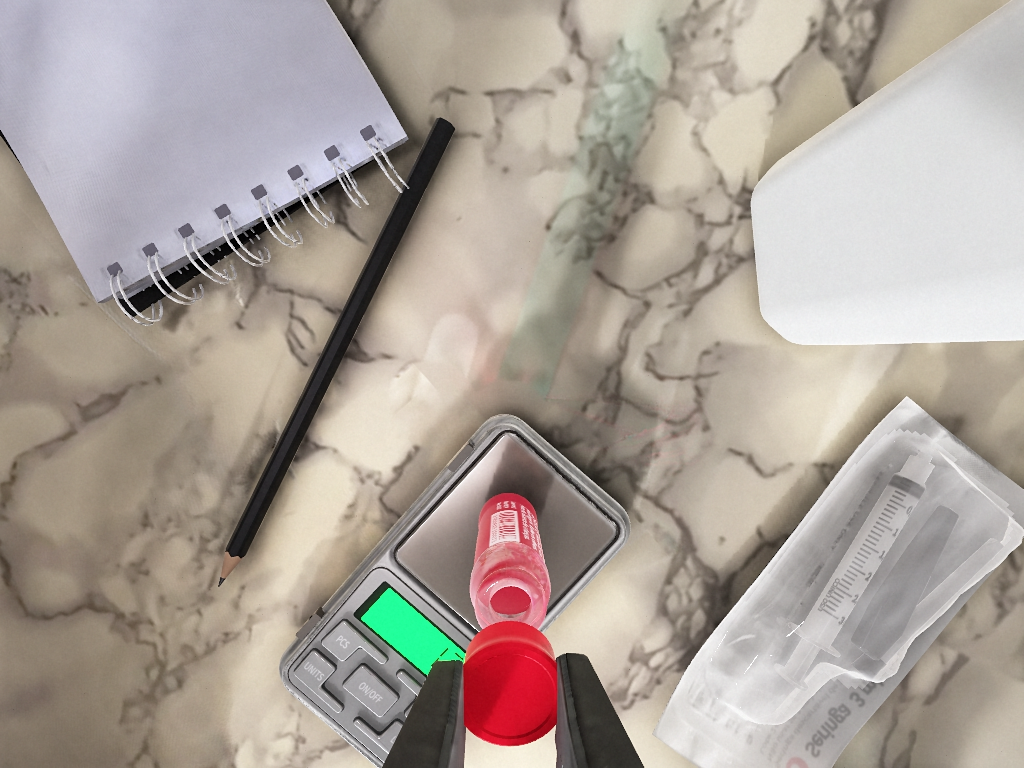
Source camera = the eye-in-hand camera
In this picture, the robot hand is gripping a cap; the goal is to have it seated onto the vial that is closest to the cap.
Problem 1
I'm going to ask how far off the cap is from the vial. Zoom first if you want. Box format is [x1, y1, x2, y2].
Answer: [380, 528, 620, 768]
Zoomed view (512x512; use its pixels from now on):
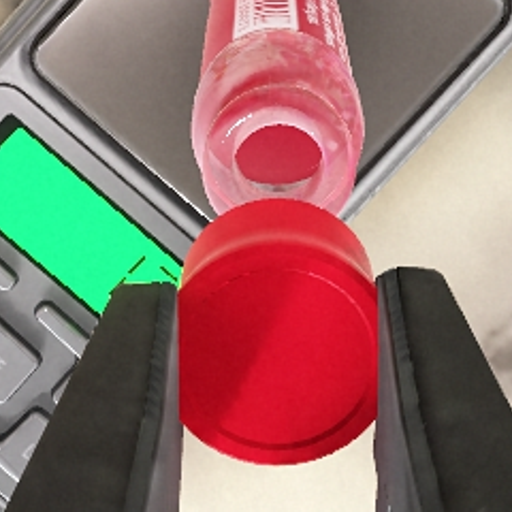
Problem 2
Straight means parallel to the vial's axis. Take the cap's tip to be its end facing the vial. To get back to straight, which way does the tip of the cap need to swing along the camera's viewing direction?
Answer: Away from the camera
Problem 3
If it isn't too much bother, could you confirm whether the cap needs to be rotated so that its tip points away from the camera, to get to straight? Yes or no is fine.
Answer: Yes
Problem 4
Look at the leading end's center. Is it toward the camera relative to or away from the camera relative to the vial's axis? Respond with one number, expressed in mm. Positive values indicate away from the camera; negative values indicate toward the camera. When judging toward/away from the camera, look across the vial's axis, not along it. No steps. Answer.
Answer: -0.2
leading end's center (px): (277, 286)
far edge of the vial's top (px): (281, 247)
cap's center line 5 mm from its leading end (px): (277, 325)
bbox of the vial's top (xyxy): [201, 96, 356, 246]
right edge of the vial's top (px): (357, 168)
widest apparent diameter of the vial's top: 156 px
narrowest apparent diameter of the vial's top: 150 px
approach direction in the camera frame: [-0.02, -0.07, 1.00]
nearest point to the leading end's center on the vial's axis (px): (283, 288)
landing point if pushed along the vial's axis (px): (274, 169)
